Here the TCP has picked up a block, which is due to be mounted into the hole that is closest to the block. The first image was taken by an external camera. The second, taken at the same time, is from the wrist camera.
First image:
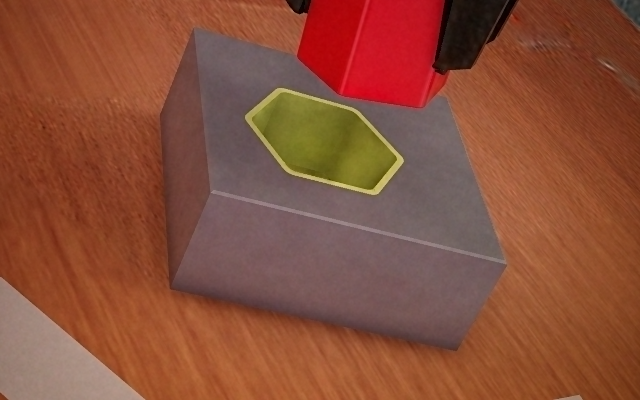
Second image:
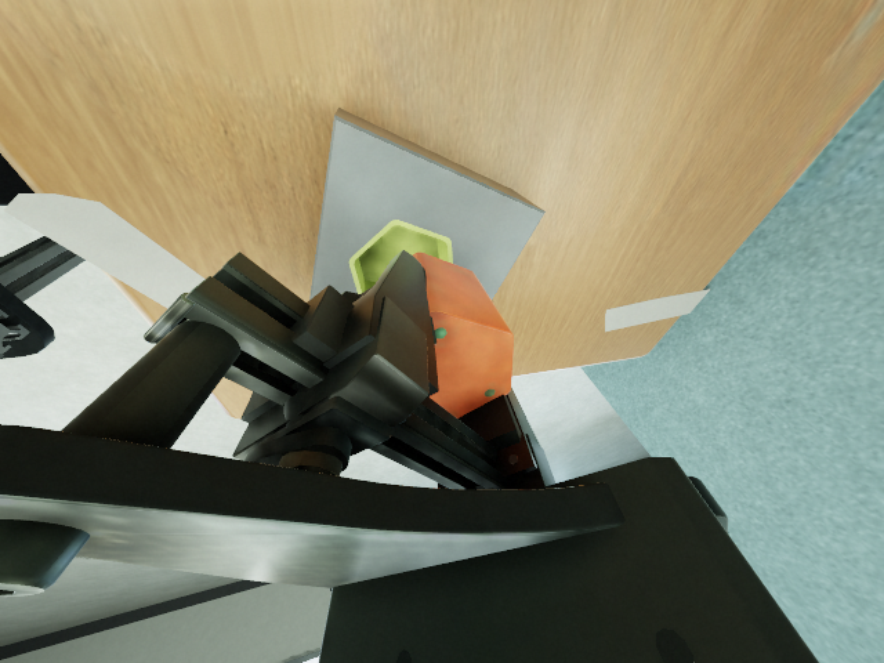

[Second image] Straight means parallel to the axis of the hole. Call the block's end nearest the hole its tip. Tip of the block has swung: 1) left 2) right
2
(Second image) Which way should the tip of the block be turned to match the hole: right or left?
Left
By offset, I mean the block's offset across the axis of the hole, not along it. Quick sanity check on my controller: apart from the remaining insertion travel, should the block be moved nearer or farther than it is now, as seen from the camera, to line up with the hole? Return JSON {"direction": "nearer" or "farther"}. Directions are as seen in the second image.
{"direction": "nearer"}
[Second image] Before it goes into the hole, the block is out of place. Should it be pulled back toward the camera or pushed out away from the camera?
Pulled back
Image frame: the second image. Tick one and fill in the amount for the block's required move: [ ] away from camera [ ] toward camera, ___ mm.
Toward camera, 1 mm
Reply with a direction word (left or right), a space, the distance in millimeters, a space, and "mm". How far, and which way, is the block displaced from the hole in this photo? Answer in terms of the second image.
right 5 mm
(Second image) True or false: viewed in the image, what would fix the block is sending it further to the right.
False
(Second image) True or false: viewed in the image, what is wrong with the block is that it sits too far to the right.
True
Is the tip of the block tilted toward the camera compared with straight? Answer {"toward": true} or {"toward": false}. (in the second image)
{"toward": false}
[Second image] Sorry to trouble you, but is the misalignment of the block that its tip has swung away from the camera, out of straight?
Yes
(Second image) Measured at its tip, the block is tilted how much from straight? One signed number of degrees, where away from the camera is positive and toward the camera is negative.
+8.0°
